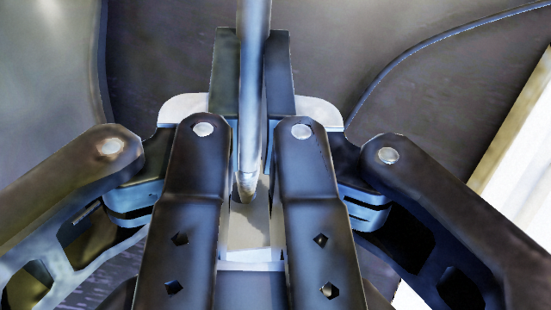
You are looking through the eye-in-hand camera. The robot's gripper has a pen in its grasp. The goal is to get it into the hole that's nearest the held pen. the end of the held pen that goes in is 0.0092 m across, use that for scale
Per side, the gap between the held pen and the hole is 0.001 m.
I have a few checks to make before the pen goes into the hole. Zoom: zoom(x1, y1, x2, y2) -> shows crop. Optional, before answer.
zoom(210, 150, 310, 250)
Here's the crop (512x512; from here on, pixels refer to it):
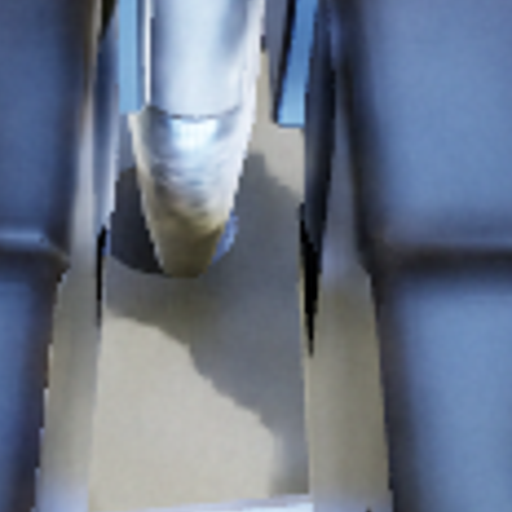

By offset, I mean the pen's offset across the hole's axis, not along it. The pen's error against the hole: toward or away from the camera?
Toward

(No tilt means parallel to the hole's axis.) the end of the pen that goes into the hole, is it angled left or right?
right

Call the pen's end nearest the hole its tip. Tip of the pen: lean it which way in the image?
Left

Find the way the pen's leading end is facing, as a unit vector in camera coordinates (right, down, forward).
[-0.07, 0.68, 0.73]

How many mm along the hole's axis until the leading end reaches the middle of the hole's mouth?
1 mm

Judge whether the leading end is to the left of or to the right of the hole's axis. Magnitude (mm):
Right, 2 mm

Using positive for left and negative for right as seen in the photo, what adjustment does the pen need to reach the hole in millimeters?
+2 mm

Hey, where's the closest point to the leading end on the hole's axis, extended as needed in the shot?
x=164, y=213

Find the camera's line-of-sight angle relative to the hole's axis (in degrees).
38.7°

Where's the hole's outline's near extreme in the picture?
x=154, y=275

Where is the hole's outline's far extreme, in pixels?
x=173, y=163

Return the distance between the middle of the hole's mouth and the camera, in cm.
19.2 cm

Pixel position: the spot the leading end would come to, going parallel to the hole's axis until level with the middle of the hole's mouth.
x=184, y=263

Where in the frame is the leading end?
x=185, y=258

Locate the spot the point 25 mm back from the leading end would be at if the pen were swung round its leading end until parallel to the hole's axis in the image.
x=222, y=37

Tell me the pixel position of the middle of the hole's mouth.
x=163, y=218
